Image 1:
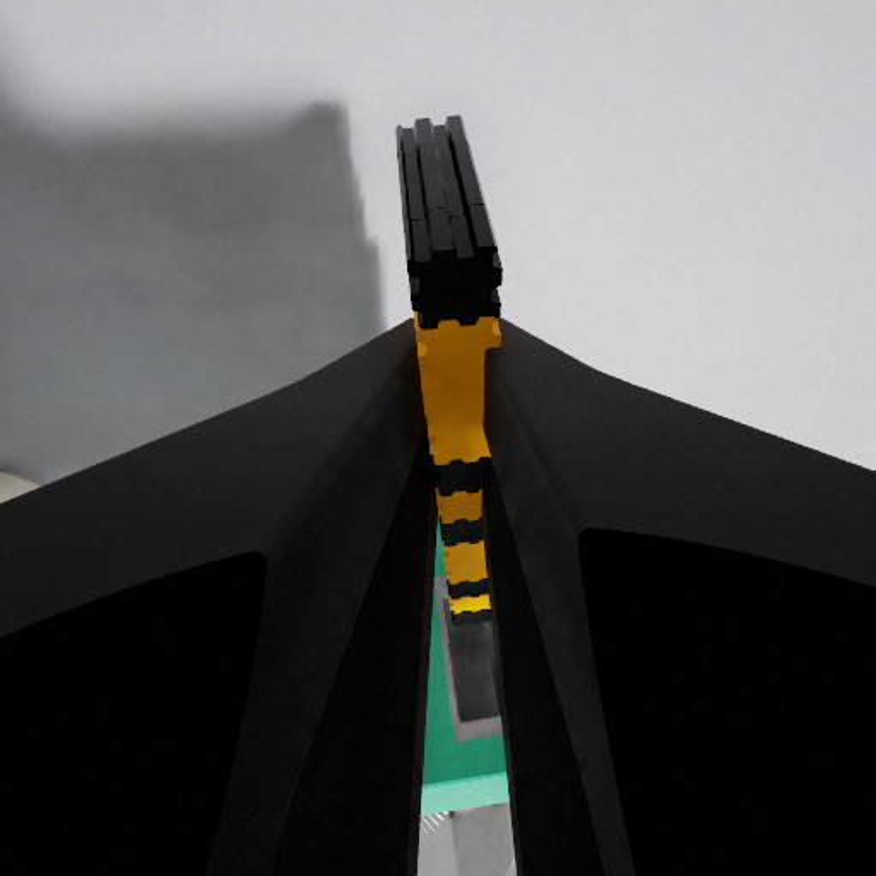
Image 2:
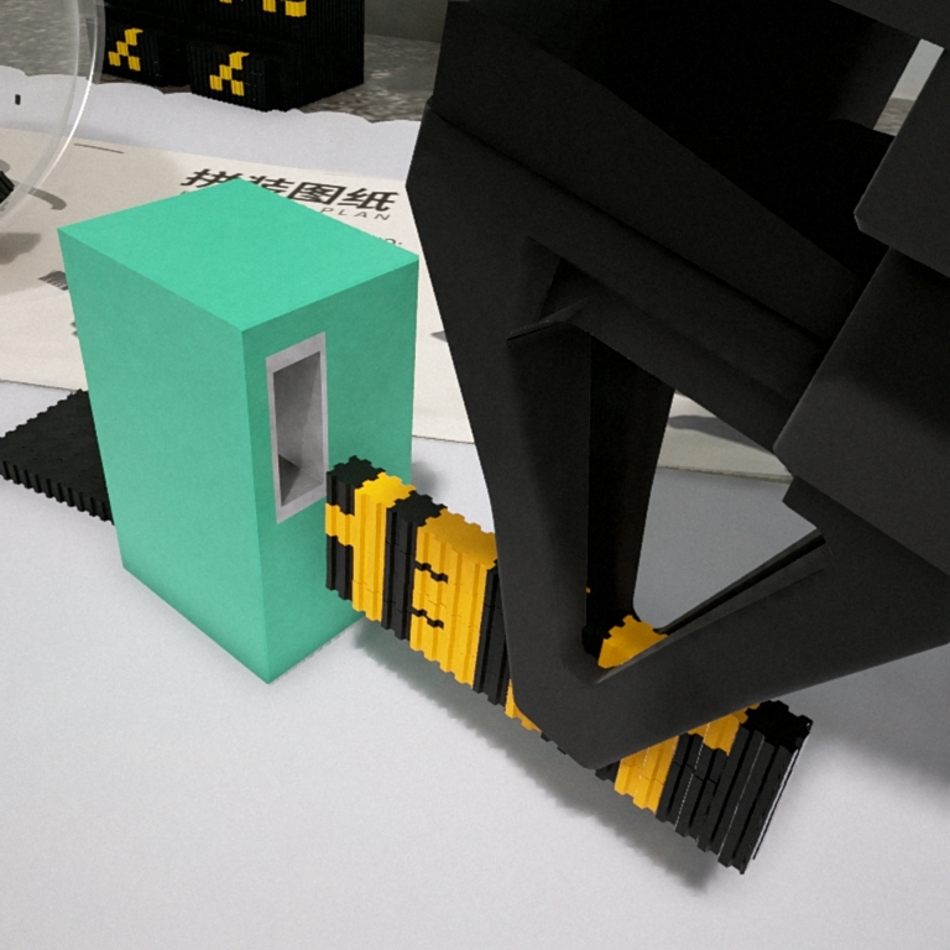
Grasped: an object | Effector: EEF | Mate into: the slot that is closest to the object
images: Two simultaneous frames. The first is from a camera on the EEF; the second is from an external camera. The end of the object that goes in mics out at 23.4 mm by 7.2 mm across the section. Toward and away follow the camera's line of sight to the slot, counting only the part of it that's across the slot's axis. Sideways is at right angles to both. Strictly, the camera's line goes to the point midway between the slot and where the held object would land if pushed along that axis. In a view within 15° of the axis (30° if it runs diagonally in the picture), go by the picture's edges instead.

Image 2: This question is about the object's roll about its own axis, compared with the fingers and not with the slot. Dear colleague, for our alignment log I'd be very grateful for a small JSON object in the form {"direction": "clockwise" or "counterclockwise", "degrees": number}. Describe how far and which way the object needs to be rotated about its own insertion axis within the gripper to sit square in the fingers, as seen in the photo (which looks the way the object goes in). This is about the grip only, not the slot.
{"direction": "clockwise", "degrees": 5}
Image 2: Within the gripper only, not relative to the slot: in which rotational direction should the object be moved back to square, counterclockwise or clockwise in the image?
Clockwise
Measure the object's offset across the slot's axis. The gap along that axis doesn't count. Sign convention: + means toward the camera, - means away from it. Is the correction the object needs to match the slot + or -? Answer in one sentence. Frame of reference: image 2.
The correction is +.
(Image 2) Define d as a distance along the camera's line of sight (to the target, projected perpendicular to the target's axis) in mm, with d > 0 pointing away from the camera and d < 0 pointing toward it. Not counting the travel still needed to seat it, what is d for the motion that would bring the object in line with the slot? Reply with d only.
-9
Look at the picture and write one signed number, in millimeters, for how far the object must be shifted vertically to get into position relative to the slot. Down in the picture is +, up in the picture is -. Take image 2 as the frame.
-9 mm
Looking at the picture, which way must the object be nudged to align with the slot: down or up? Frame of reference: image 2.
Up
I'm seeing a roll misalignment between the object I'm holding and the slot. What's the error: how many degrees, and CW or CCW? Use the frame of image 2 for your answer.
2° CW
